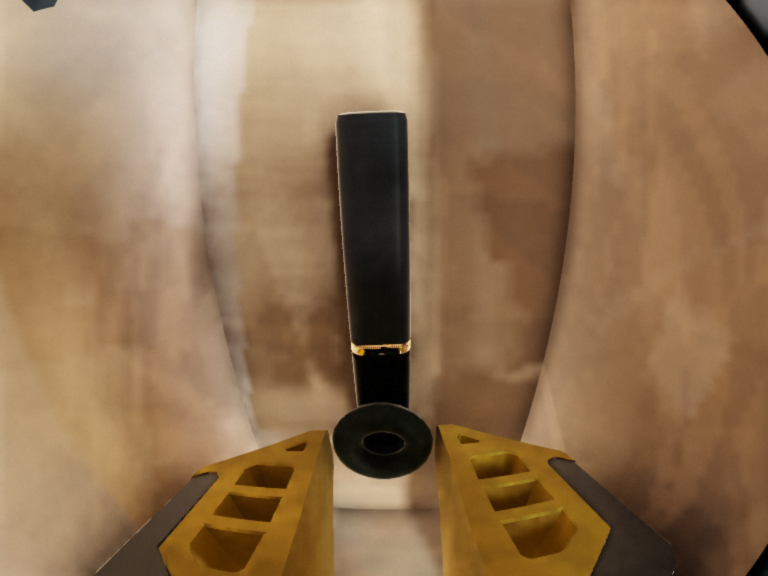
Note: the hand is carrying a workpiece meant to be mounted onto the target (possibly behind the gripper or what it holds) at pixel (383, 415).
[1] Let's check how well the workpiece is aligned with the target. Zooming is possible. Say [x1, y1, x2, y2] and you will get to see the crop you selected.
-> [310, 280, 530, 500]
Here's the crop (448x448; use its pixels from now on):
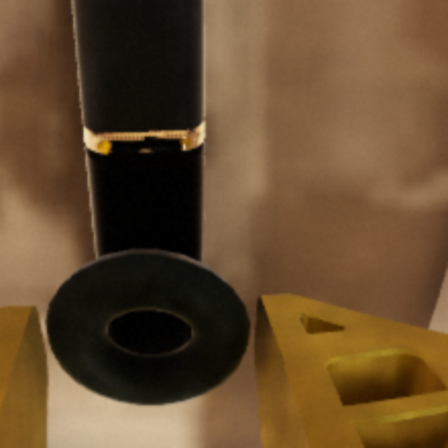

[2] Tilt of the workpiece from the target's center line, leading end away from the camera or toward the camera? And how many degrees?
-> 1.8 degrees away

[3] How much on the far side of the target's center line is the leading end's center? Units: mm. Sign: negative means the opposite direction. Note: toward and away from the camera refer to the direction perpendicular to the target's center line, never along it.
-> 3.3

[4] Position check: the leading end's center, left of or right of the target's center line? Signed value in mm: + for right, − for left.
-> -0.3
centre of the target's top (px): (150, 276)
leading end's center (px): (148, 316)
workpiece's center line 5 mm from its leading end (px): (149, 343)
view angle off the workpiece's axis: 45.4 degrees
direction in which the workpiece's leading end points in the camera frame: [-0.02, -0.36, 0.93]
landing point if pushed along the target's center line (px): (148, 292)
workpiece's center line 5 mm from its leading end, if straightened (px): (149, 344)
